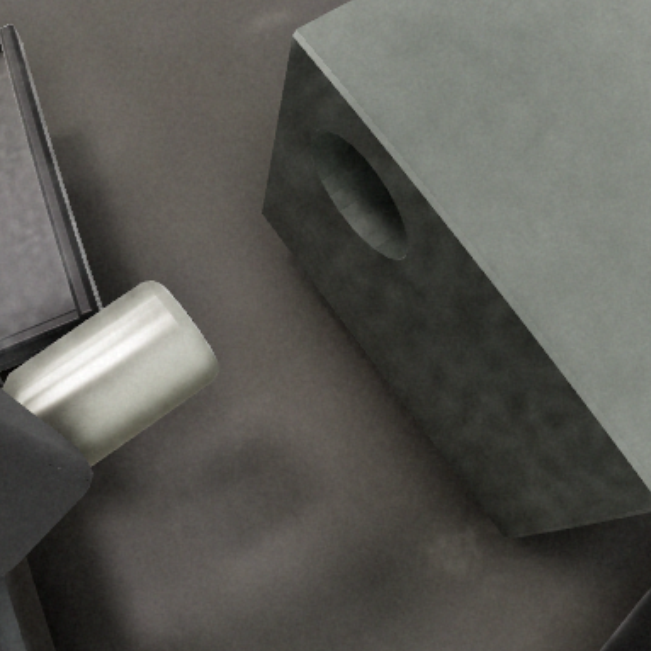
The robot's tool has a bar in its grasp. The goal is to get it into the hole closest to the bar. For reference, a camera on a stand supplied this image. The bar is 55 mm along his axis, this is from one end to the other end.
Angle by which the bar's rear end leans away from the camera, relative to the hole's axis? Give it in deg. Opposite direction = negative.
1
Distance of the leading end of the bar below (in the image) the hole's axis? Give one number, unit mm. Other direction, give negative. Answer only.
1.6
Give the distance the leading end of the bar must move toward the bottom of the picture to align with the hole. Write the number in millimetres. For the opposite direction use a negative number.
-1.6
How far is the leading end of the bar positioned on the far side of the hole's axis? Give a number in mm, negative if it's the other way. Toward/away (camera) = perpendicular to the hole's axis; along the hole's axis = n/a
-0.1
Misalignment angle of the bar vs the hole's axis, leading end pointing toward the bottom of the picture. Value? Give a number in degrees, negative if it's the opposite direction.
-3
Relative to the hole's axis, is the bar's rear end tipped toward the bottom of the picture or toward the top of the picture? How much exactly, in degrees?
3 deg down
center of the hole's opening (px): (357, 195)
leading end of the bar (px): (188, 323)
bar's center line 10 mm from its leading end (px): (101, 386)
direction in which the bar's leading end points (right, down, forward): [0.78, -0.56, 0.27]
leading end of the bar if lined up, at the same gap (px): (179, 308)
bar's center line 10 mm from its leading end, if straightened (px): (97, 381)
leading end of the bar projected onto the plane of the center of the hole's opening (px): (366, 208)
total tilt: 3 deg
